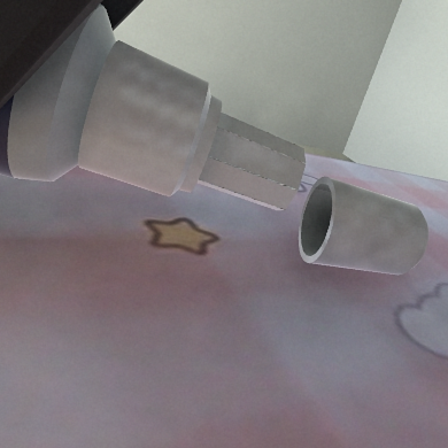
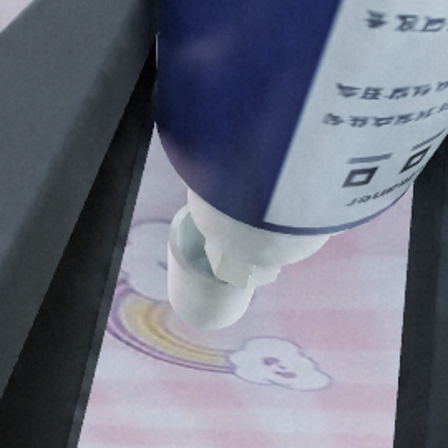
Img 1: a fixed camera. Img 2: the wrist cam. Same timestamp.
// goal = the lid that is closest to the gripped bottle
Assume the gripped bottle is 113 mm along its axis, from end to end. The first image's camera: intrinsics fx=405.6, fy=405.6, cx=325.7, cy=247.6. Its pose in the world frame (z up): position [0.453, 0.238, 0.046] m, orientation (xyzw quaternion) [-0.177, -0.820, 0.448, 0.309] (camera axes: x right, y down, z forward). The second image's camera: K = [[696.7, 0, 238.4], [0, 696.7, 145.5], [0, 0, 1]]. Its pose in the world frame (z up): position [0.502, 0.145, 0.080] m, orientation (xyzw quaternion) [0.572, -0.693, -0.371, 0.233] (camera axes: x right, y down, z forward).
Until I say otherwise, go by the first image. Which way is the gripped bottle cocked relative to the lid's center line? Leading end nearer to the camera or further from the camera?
further

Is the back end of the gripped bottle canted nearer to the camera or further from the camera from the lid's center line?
nearer

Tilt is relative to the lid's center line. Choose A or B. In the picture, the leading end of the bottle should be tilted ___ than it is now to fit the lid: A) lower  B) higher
B

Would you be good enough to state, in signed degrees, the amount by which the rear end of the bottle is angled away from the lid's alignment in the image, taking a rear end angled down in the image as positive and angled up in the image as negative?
-7°

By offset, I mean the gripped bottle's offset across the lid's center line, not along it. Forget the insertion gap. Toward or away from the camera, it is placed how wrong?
Too far away from the camera

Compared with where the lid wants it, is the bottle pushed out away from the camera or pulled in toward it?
Pushed out
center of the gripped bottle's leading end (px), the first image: (290, 180)
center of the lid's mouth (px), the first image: (315, 219)
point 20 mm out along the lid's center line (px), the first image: (218, 197)
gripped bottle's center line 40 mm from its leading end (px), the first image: (68, 92)
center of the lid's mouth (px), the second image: (219, 238)
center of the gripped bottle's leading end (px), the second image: (245, 250)
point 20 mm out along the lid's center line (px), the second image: (231, 174)
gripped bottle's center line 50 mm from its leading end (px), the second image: (304, 73)
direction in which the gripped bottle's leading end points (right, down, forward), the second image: [-0.12, 0.51, 0.85]
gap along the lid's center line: 6.5 mm
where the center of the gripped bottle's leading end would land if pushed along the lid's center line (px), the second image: (241, 268)
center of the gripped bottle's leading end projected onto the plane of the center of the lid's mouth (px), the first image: (318, 187)

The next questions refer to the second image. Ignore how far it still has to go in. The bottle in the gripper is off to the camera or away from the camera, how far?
To the camera, 5.1 mm.

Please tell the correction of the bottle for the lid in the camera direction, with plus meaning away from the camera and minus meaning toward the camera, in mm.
+5.1 mm
